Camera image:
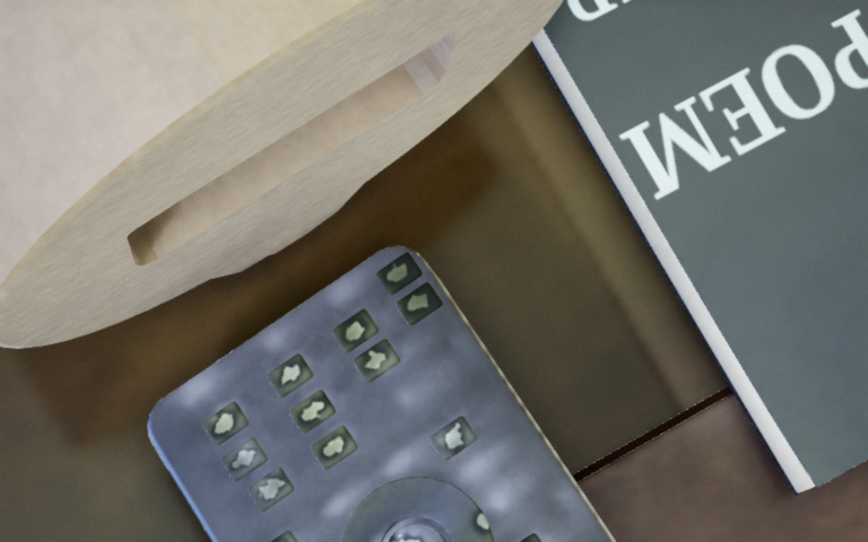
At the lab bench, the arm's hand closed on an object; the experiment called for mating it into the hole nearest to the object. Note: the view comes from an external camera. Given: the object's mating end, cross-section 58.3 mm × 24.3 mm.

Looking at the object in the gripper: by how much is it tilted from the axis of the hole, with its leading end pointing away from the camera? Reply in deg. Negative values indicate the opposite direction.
+7
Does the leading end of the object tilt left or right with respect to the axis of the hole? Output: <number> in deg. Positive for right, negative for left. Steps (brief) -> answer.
Leading end at (282, 334)
30 mm back along its center line: (370, 470)
If it were straight, that would be at (373, 471)
The difference has a component of 1.4 px left
At about 5.6 px/mm, that's 1.4 / 5.6 = 0.2 mm
Its tail end leans asin(0.2 / 30) = 0° that way
Final answer: 0
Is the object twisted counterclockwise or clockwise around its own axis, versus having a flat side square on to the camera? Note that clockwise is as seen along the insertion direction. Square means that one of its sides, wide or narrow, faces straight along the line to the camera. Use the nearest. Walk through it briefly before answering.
Across its leading end, its midline runs from (160, 417) to (405, 250)
Square to the camera, that would run from (156, 415) to (407, 254)
So it's rolled about 6° counterclockwise
Final answer: counterclockwise
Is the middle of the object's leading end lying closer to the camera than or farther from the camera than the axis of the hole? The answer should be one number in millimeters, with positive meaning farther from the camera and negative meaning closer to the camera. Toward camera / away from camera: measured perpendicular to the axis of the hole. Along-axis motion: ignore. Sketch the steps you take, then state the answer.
Leading end at (282, 334), hole at (293, 153)
Gap along the axis ≈ 18.1 mm
Pushed straight in, it lands at (229, 252)
Its miss has a component of 47.0 px farther from the camera
Scale that way ≈ 1.18 px/mm
Offset = 47.0 / 1.18 = 39.8 mm
Final answer: +39.8
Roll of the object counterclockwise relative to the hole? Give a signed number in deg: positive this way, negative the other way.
+11
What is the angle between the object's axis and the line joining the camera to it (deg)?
74 degrees
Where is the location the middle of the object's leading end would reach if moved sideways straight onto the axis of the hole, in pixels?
(353, 243)
